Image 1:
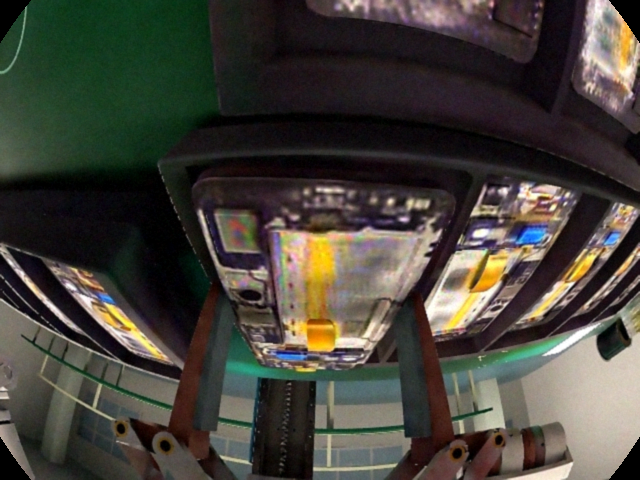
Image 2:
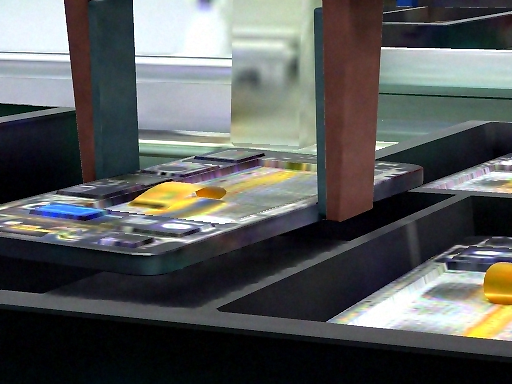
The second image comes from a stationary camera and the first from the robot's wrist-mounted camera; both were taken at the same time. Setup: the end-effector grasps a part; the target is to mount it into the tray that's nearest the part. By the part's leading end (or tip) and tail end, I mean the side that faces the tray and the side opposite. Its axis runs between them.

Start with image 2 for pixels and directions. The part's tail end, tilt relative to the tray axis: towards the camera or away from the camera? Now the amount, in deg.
towards, 1°
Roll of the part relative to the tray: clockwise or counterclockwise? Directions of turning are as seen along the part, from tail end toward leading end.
clockwise
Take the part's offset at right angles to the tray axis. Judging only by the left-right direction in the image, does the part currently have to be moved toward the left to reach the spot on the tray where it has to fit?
No
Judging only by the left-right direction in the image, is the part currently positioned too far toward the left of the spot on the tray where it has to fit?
Yes
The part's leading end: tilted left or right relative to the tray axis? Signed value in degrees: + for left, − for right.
1
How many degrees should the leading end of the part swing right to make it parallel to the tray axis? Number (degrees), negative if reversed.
1
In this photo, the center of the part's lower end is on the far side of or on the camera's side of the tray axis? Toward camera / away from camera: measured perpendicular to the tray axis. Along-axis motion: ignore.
far side
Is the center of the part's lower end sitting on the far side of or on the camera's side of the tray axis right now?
far side
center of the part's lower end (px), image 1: (315, 315)
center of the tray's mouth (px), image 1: (326, 314)
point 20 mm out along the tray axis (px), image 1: (326, 350)
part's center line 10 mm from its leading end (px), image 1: (314, 333)
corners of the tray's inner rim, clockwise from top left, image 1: (183, 165), (477, 171), (379, 362), (269, 360)
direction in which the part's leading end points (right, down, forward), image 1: [0.00, -0.71, 0.70]
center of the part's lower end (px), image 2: (198, 211)
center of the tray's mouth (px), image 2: (204, 232)
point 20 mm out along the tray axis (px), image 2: (202, 164)
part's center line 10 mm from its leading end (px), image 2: (198, 178)
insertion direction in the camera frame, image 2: [0.02, 0.99, 0.17]
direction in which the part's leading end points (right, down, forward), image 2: [0.00, 0.98, 0.18]
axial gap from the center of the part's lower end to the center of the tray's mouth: 4.5 mm
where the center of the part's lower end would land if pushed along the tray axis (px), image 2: (199, 226)
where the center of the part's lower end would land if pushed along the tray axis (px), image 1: (315, 307)
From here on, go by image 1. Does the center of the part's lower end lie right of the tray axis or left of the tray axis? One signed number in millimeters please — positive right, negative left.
-5.8
